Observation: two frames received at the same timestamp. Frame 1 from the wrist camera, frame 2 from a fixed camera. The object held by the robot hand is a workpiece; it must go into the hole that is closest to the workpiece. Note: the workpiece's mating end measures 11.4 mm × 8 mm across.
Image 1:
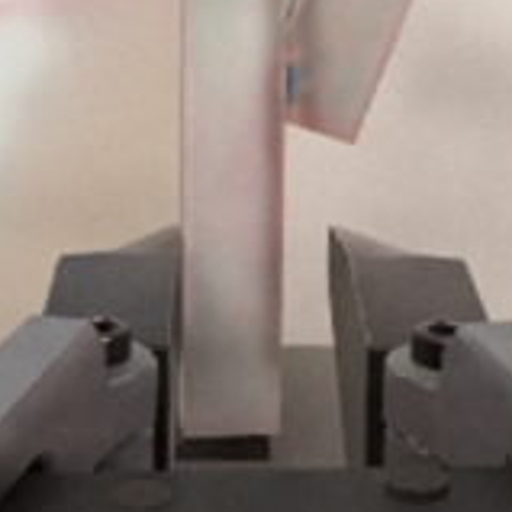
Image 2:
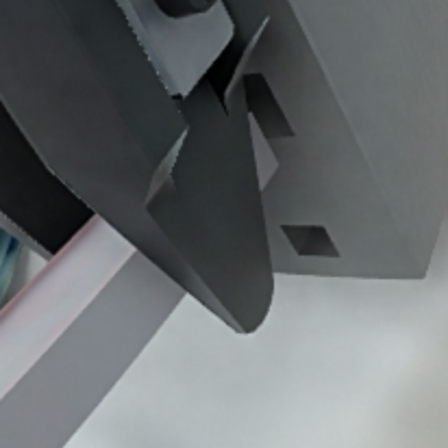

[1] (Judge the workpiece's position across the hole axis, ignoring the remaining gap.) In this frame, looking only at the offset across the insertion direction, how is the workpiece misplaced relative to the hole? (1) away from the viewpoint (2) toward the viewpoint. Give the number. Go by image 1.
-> 1

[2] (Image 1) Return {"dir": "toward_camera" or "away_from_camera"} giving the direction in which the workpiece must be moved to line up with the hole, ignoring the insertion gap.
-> {"dir": "toward_camera"}

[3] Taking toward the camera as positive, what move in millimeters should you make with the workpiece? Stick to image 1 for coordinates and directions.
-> 4.4 mm

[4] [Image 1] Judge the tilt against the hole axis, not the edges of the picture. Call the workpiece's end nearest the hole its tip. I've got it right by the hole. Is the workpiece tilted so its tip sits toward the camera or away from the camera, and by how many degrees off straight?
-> Tip away from the camera, 7°

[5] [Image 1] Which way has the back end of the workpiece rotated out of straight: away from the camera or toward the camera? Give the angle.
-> Toward the camera, 7°

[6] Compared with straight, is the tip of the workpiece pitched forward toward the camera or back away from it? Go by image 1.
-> The tip is pitched back away from the camera.

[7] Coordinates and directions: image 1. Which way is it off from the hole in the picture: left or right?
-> Right

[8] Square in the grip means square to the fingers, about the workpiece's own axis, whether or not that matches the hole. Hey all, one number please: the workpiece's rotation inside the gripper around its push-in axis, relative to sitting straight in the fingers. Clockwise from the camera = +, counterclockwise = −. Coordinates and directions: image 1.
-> -5°

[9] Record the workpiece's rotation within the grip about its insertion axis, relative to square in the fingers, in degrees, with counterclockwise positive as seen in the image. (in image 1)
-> +5°

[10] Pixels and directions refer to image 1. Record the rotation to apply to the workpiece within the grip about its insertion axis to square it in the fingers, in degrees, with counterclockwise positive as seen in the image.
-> -5°

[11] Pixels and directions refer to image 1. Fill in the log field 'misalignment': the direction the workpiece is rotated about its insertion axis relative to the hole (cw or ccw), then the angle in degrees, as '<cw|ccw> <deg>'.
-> ccw 4
